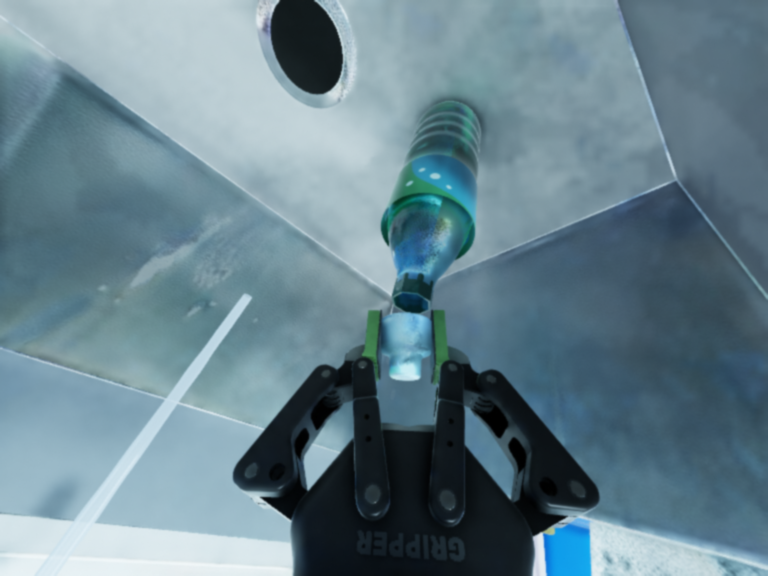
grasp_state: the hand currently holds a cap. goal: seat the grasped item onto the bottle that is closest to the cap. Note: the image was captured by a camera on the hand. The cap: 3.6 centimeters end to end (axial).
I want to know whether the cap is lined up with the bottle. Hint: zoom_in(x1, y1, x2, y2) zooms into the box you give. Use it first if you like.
zoom_in(340, 240, 480, 380)
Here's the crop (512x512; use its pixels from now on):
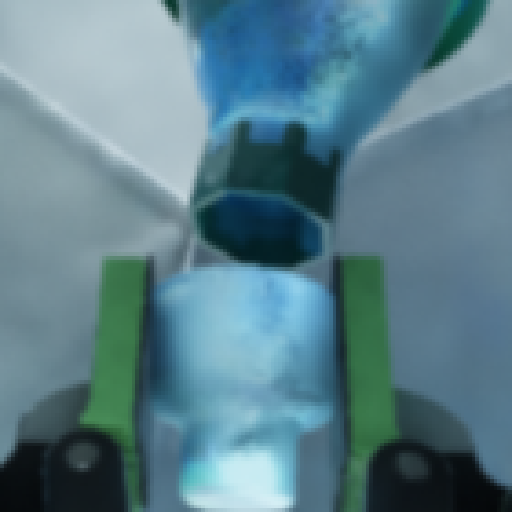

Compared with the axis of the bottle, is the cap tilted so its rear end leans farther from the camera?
yes

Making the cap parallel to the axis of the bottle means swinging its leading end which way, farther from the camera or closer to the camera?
farther
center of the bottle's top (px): x=259, y=233
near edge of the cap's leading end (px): x=251, y=262
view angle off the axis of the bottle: 58 deg
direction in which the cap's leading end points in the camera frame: [0.06, -0.87, 0.50]
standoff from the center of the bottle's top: 1.63 cm
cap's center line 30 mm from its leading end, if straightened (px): x=208, y=459
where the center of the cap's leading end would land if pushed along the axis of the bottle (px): x=257, y=228
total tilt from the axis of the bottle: 11 deg
